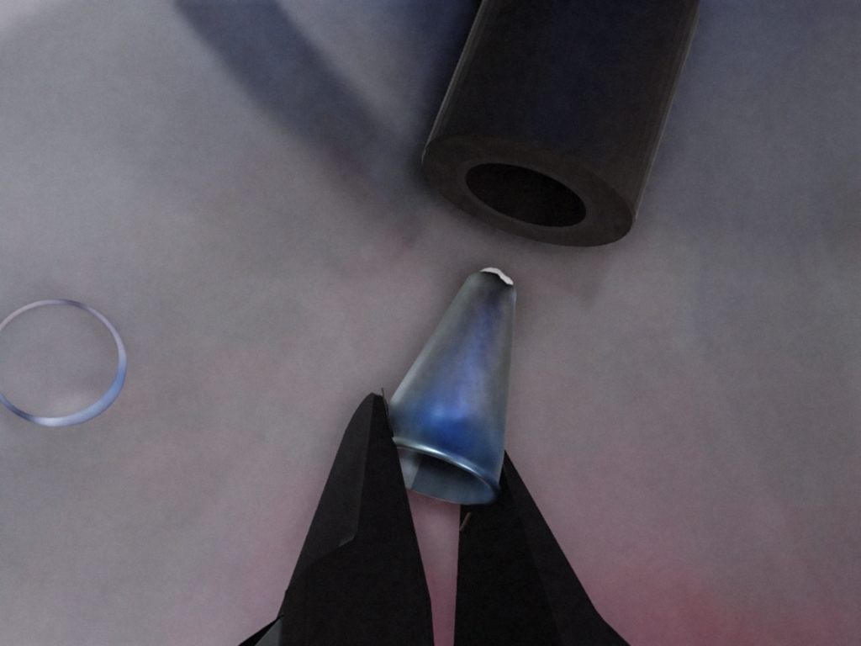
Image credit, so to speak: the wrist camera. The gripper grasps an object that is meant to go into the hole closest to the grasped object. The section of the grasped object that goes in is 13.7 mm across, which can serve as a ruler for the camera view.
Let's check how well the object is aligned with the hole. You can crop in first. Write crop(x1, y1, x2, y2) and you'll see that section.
crop(280, 70, 740, 530)
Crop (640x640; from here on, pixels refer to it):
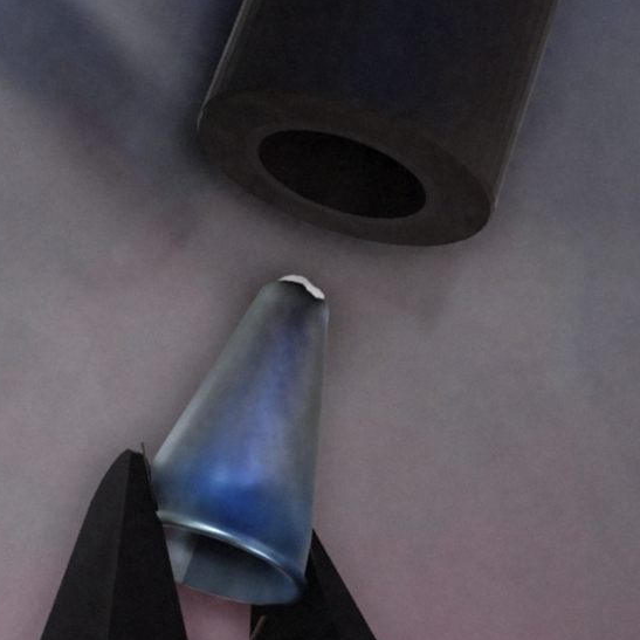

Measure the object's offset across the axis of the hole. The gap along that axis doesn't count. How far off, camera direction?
6 mm too far from the camera.

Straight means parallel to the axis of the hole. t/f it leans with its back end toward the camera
true

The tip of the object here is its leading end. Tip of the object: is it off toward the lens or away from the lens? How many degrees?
Away from the lens, 13°

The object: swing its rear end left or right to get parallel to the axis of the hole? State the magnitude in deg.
1° left
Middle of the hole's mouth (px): (340, 176)
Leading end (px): (300, 285)
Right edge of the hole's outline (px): (424, 205)
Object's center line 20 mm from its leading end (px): (242, 460)
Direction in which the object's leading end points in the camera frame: [0.31, -0.84, 0.44]
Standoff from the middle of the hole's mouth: 10 mm
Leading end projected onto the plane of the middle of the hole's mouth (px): (331, 197)
